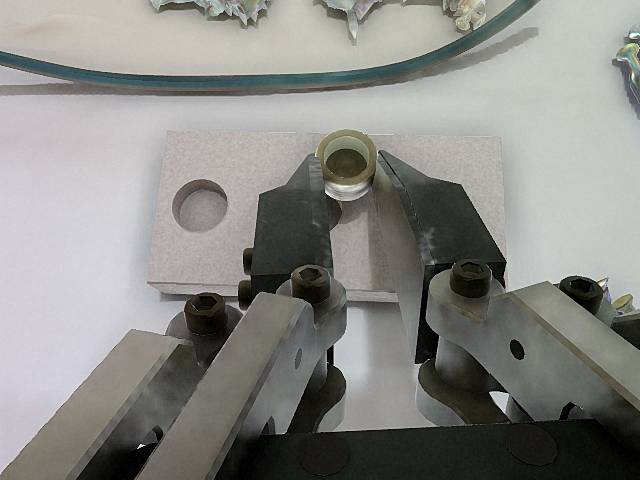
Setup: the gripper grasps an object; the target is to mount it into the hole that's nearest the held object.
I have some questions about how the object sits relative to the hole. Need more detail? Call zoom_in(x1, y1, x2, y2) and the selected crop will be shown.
zoom_in(250, 70, 470, 290)
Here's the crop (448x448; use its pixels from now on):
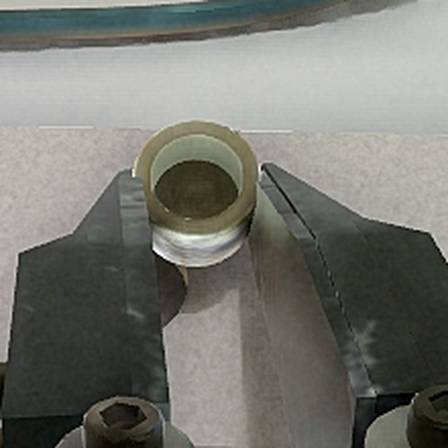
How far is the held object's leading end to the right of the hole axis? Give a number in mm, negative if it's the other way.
9.2
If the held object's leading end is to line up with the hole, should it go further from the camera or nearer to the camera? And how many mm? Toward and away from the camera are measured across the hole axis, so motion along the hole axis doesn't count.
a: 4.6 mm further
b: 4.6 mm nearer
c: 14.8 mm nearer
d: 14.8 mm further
b
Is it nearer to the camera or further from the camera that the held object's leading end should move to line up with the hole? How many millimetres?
Nearer, 4.6 mm
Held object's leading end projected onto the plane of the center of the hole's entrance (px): (195, 244)
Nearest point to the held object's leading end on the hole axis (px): (125, 257)
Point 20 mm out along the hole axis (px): (119, 226)
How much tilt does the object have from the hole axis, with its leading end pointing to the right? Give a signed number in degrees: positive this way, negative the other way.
-1.3
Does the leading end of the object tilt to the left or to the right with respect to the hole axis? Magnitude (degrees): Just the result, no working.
Left, 1.3°
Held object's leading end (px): (194, 217)
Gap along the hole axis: 9.5 mm
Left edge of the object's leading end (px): (137, 221)
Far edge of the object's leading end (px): (189, 165)
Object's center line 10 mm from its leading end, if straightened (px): (194, 184)
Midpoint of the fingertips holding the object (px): (191, 185)
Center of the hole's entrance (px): (129, 282)
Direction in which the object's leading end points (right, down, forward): [0.03, 0.29, 0.96]
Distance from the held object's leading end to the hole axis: 10.2 mm
